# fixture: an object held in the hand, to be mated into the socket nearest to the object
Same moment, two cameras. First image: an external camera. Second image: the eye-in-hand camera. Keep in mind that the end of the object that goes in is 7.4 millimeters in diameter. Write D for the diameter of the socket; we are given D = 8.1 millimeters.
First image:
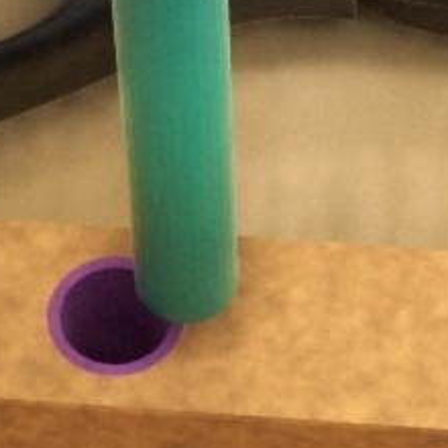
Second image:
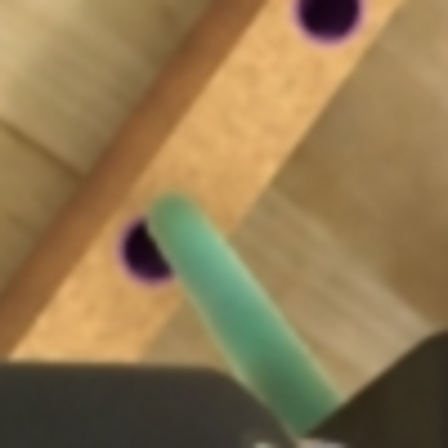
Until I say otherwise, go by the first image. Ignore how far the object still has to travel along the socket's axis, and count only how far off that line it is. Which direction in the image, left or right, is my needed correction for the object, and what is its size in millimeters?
Left, 5.3 mm

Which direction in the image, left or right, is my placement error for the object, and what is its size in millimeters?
Right, 5.3 mm
